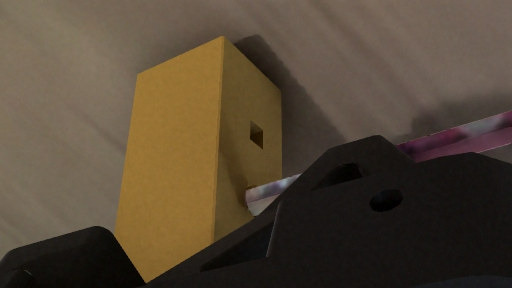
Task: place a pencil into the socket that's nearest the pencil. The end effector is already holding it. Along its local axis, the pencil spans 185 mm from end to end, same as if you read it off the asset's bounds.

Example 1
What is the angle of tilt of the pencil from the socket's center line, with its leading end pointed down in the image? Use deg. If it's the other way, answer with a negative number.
0

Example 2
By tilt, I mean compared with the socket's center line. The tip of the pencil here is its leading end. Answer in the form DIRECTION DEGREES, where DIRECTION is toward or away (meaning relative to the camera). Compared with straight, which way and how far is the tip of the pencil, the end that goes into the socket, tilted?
toward 9

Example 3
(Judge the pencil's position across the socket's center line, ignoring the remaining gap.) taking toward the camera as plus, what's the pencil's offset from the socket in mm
+4.7 mm

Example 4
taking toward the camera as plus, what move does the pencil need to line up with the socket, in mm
-4.7 mm

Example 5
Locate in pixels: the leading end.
[250, 203]

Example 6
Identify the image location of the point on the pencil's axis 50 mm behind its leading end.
[446, 145]

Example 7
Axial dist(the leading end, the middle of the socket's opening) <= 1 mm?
yes

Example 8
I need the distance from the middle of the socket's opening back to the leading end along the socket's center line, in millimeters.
1.0 mm

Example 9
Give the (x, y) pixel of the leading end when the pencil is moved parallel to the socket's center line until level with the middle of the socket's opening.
[246, 204]

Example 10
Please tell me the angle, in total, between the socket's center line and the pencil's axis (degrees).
9 deg
